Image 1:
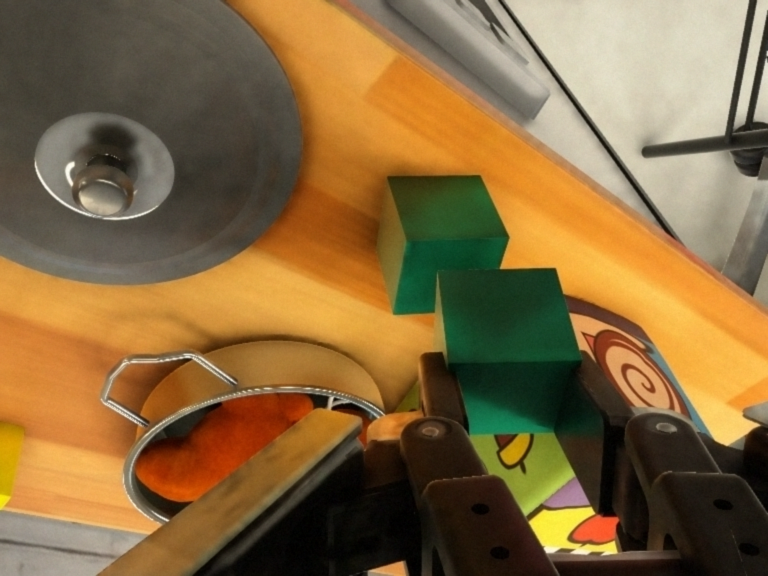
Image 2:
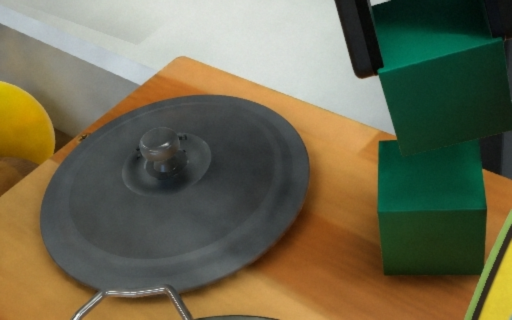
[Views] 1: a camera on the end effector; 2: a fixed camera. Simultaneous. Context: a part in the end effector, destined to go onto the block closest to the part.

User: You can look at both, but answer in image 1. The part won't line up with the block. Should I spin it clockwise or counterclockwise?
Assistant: Spin it 7° clockwise.
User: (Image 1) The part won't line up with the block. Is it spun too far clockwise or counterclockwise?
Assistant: It's spun 7° too far counterclockwise.
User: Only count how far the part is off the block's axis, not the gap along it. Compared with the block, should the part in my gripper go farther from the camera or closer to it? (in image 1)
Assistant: It should go farther from the camera.
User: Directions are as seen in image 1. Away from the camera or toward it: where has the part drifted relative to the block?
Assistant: Toward it
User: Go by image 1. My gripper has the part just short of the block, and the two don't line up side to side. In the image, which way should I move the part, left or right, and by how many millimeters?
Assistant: Left, 7.6 mm
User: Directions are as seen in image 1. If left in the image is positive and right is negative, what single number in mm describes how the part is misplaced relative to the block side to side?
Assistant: -7.6 mm
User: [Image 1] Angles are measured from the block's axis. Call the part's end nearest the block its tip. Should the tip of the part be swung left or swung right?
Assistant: It should be swung left.
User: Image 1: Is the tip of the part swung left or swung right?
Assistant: It's swung right.
